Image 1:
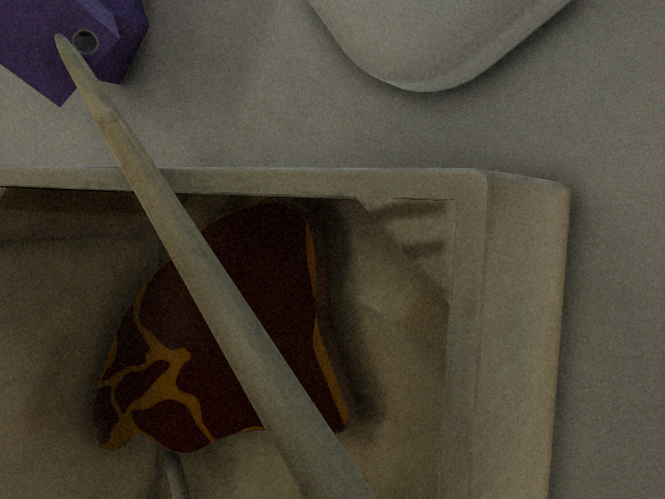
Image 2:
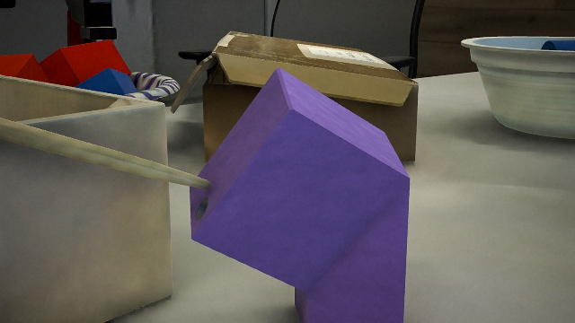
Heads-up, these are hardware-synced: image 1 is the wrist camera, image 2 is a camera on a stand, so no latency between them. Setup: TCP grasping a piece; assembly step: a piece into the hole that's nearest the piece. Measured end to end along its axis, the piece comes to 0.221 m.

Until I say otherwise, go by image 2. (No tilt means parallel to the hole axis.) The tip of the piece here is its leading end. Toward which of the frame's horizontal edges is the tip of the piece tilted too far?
Toward the top edge
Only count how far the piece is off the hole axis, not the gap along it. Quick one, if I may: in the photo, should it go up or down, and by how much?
Down, 6.3 mm
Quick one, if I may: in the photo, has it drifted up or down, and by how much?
Up, 6.3 mm
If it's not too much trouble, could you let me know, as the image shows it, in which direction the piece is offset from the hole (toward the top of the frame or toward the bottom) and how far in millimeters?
Toward the top of the frame, 6.3 mm
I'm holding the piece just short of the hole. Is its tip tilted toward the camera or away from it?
Toward the camera.
